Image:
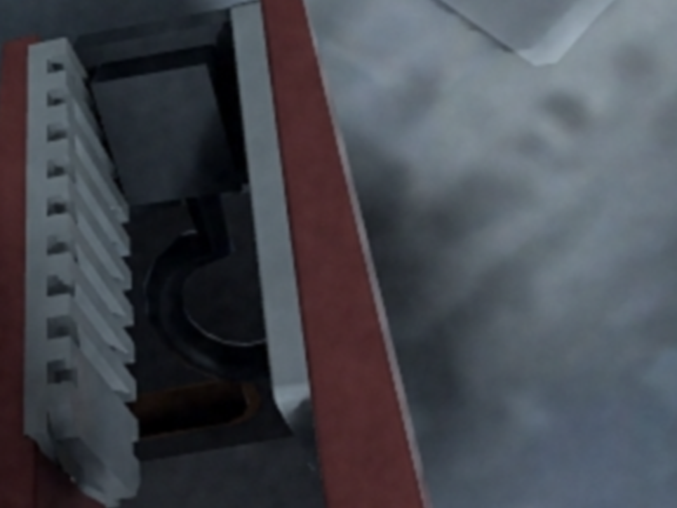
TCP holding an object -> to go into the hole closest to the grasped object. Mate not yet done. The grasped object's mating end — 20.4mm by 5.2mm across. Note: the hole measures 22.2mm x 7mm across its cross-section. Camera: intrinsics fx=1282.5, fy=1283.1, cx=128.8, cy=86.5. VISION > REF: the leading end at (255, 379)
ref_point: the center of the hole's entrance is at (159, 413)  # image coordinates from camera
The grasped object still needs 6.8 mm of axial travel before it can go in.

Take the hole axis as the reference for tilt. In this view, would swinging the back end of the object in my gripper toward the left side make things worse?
No
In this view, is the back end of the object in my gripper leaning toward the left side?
No
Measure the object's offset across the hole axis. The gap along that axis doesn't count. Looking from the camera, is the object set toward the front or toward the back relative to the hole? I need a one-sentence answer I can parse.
It is set toward the front.
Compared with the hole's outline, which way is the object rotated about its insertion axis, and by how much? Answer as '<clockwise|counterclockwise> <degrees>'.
clockwise 8
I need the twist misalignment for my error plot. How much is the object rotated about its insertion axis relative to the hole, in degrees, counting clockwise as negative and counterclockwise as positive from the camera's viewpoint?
-8°
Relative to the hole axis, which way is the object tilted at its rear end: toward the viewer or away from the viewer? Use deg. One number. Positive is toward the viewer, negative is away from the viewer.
-6
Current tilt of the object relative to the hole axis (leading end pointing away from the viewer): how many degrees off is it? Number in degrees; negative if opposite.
-6
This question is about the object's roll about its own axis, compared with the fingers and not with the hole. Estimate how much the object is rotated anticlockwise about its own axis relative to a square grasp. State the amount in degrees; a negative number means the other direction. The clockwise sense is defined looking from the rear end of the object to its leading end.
-6
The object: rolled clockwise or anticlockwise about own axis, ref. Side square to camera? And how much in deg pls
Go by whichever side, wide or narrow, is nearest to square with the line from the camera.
Clockwise, 18°
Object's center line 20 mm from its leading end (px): (211, 228)
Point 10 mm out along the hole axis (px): (135, 351)
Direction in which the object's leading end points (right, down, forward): [0.27, 0.89, 0.36]
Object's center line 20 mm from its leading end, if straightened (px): (210, 240)
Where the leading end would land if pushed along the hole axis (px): (270, 422)
